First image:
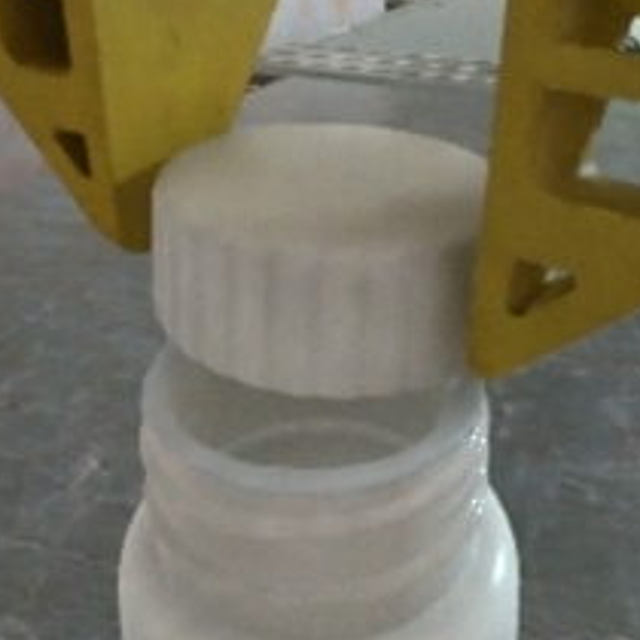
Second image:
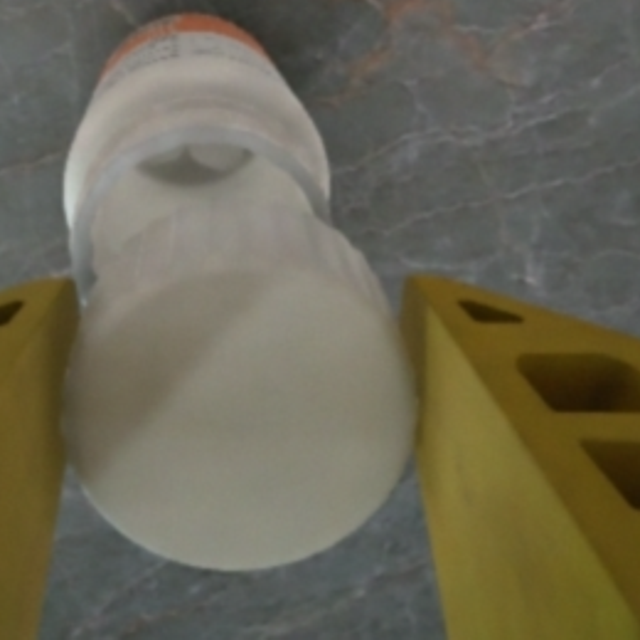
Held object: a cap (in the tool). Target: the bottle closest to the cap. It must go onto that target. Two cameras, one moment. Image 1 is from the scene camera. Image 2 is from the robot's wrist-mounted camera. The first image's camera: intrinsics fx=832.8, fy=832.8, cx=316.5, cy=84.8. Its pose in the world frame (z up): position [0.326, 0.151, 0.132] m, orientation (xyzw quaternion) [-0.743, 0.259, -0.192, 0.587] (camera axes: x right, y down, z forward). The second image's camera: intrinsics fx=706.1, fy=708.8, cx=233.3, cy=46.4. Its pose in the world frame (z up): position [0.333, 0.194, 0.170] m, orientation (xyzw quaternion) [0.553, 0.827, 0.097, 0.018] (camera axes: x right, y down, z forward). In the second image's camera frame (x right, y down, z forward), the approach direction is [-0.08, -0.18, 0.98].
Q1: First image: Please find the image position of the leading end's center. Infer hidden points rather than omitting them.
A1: [331, 291]
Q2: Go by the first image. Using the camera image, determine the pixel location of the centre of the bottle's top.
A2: [312, 369]
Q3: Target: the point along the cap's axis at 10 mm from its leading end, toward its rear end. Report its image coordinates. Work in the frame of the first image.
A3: [334, 213]
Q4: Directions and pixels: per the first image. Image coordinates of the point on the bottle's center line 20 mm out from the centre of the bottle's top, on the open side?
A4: [308, 192]
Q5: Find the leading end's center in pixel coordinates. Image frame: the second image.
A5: [236, 343]
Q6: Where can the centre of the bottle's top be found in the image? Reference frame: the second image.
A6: [205, 254]
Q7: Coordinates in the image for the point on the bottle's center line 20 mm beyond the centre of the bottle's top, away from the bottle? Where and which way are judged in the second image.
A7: [212, 341]
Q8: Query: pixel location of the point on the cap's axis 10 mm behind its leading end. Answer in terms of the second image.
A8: [239, 394]
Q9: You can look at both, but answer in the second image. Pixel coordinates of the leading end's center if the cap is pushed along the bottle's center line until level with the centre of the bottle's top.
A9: [235, 332]
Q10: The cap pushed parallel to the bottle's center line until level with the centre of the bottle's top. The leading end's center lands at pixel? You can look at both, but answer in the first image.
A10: [331, 311]
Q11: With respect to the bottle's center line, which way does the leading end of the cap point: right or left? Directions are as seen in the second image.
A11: right
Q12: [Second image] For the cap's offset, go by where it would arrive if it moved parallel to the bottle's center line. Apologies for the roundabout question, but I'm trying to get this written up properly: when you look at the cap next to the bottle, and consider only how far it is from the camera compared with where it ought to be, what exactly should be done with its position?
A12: Move it closer to the camera
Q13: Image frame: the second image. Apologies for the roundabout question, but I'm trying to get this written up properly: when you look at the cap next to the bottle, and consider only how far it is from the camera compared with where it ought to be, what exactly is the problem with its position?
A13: It's too far from the camera
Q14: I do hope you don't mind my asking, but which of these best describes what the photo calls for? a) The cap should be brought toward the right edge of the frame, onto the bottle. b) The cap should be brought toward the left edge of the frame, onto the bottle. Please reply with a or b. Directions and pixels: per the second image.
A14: b
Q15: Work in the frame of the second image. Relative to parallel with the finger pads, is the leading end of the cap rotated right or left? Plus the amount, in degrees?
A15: 1.8 degrees left
